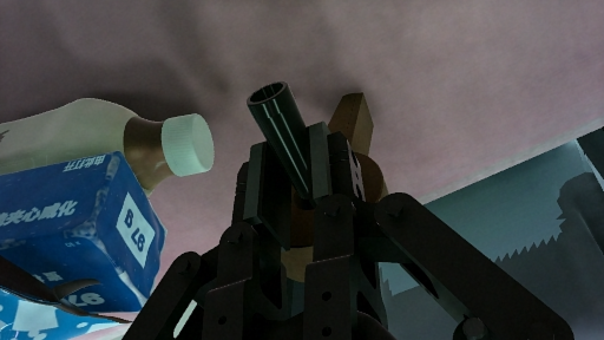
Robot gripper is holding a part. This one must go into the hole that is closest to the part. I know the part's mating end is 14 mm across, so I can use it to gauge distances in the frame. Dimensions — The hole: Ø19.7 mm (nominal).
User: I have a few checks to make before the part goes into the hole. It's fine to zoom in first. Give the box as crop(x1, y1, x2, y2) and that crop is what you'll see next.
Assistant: crop(160, 40, 430, 310)
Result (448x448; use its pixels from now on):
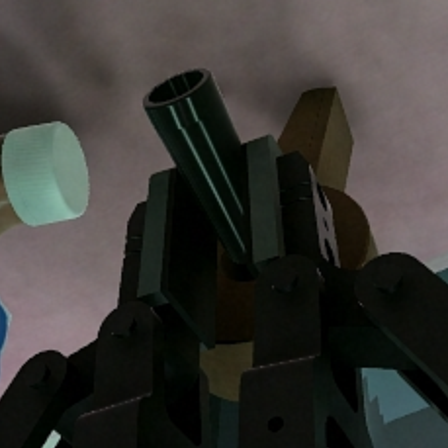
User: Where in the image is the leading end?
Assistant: (253, 246)
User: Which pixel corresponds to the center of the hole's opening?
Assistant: (255, 254)
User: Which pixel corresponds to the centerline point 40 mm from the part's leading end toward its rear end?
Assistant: (182, 100)
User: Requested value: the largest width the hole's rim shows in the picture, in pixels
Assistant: 77 px
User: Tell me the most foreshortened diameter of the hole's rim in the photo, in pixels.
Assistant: 46 px
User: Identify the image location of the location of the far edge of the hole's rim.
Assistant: (246, 233)
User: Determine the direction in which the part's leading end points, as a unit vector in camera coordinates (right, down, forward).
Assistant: [0.39, 0.79, 0.48]
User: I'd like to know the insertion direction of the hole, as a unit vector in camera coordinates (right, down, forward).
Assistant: [0.34, 0.75, 0.56]
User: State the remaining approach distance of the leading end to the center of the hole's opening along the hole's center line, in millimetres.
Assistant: 12.7 mm
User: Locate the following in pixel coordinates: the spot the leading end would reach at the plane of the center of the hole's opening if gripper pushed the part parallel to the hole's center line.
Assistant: (270, 284)
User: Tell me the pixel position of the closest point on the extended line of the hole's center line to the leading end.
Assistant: (238, 217)
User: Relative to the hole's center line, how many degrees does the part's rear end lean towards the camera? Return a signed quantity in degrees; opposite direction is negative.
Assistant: -6
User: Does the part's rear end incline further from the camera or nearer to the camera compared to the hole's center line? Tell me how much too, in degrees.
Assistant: Further, 6 degrees
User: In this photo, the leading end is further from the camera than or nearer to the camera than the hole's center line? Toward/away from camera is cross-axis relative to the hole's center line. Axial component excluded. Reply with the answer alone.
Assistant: Nearer
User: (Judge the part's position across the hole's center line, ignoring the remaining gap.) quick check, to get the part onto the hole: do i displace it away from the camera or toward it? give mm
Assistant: away from the camera, 13.7 mm
